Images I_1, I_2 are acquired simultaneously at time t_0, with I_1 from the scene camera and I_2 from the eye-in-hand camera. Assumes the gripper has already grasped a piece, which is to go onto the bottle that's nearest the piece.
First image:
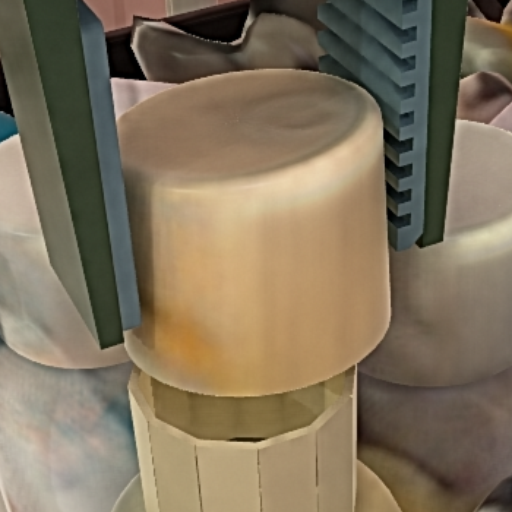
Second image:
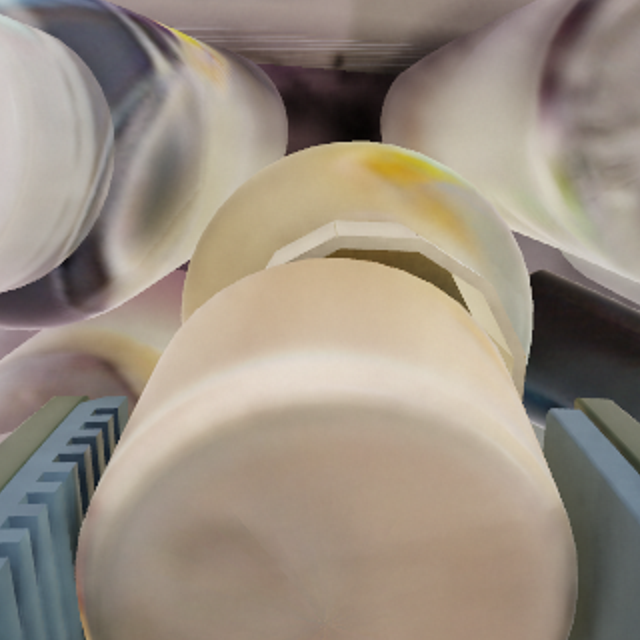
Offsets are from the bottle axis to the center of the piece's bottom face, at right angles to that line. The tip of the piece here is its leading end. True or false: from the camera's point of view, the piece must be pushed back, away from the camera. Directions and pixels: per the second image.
False
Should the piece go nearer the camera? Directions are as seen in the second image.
Yes
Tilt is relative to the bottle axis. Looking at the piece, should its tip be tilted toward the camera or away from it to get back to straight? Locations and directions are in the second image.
away
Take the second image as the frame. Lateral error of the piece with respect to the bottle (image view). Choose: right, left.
Left
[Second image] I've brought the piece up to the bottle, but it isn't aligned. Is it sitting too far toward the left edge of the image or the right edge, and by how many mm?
The left edge, 5 mm
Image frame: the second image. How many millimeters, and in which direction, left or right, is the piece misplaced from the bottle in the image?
5 mm, left
